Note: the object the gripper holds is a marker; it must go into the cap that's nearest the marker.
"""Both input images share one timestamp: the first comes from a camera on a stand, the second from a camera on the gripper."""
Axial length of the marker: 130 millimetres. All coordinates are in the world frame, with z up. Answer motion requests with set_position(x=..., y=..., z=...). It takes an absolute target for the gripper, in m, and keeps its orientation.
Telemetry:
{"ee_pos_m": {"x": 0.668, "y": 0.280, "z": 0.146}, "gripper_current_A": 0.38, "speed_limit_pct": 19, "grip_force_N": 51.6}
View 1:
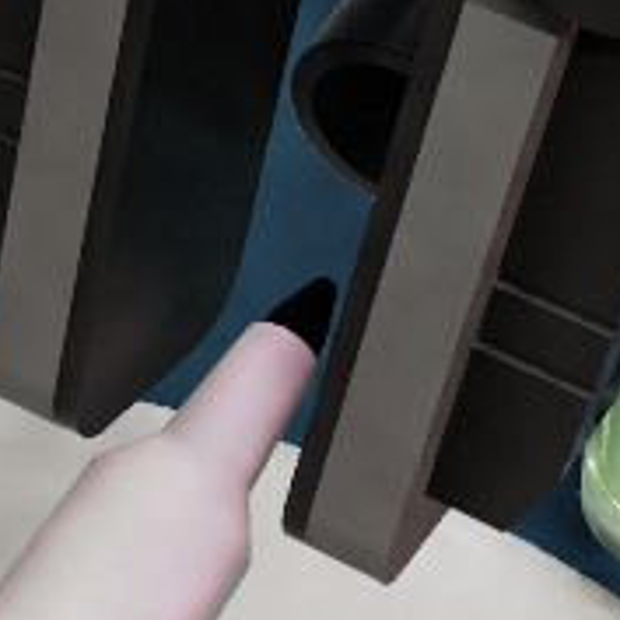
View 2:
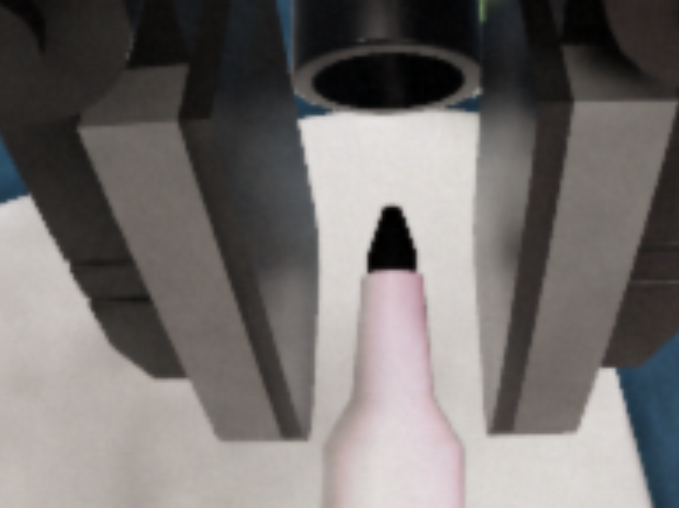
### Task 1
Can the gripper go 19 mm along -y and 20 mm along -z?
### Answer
set_position(x=0.668, y=0.261, z=0.126)
